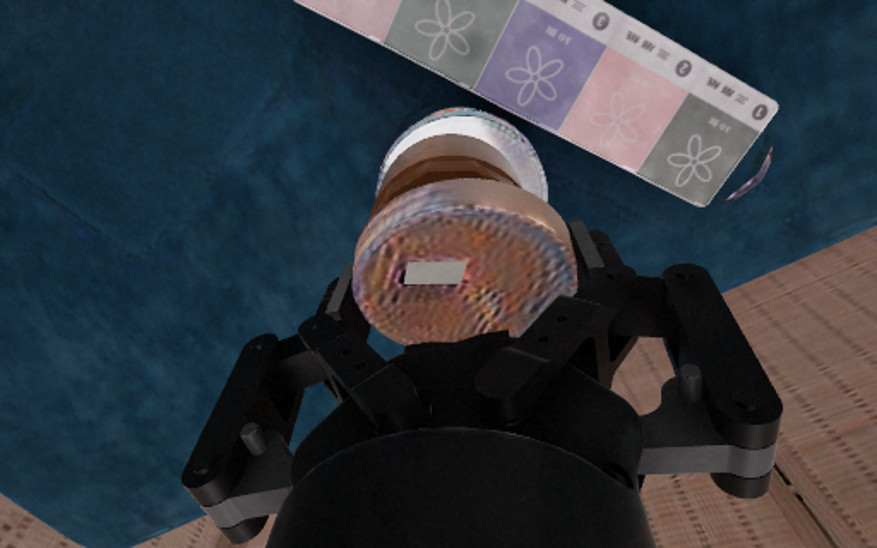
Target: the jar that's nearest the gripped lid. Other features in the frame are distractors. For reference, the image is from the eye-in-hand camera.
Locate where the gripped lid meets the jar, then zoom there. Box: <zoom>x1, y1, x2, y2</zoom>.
<zoom>160, 20, 580, 440</zoom>
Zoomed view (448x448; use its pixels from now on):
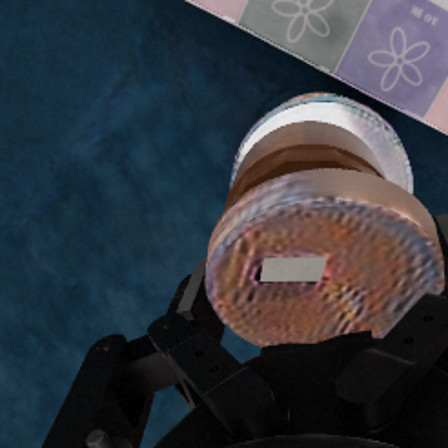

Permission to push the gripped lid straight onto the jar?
No. Swing the gripped lid's back end 21° toward the viewer, pivoting on its leading end. Shift the gripped lid 4 mm to the left and 6 mm away from the viewer. Then slide it straight on.

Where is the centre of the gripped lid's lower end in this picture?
(323, 261)

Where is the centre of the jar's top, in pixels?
(311, 244)

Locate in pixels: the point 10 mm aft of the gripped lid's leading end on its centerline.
(324, 281)

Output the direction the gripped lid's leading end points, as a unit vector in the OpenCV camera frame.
[-0.01, -0.74, 0.67]

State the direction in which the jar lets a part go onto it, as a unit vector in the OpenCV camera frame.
[0.01, -0.46, 0.89]

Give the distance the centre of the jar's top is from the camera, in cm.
22.1 cm

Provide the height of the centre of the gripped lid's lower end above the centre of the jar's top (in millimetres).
30

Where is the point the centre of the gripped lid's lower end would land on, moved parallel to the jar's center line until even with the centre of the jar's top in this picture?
(320, 229)
